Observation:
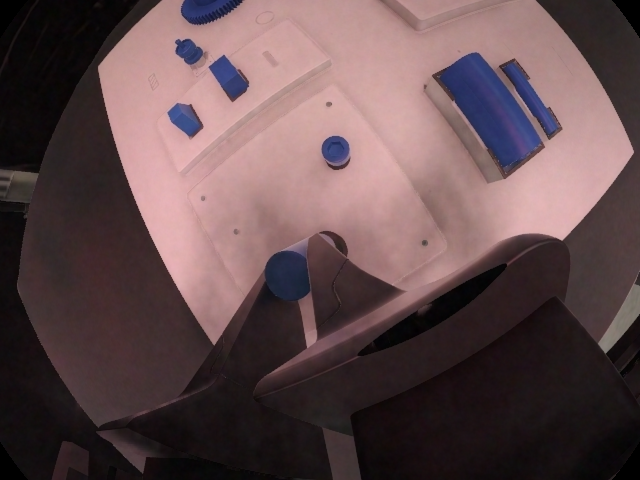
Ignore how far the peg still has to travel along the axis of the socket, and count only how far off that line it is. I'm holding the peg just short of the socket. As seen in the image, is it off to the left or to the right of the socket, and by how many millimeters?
To the left, 2.3 mm
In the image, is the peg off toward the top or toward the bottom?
Top
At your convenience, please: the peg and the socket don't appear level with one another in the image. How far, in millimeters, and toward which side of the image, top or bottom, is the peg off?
Toward the top, 2.2 mm
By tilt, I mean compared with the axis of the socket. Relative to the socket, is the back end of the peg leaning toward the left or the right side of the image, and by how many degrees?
Toward the left side, 3 degrees
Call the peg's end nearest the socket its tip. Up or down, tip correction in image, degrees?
Down 3°
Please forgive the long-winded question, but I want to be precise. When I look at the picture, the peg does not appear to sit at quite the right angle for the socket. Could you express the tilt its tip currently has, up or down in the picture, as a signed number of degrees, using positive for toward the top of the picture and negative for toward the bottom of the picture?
+3°
